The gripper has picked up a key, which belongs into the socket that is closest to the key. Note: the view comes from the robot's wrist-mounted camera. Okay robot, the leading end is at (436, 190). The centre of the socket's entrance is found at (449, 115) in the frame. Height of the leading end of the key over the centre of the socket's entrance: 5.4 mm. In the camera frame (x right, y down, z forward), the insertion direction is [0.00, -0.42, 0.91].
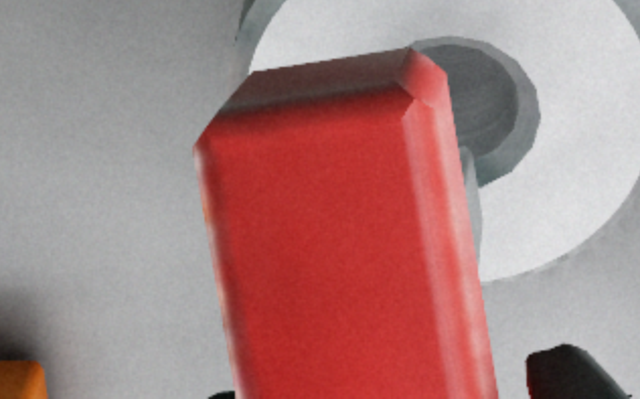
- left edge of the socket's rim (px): (365, 114)
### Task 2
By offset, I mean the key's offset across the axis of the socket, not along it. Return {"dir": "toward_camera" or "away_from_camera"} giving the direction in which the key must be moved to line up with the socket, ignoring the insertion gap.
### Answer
{"dir": "toward_camera"}
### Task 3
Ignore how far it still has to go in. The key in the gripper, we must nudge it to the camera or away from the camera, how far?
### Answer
To the camera, 5.2 mm.
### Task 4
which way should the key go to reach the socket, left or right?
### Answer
right
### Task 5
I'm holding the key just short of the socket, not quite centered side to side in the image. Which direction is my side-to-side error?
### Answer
Leftward.
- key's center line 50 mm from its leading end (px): (401, 361)
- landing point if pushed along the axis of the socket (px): (437, 160)
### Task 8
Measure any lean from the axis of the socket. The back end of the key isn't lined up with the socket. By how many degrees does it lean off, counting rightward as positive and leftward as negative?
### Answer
-2.4°
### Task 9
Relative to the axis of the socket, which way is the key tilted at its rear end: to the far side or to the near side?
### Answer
near side
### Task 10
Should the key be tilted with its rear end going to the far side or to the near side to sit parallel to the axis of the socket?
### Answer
far side
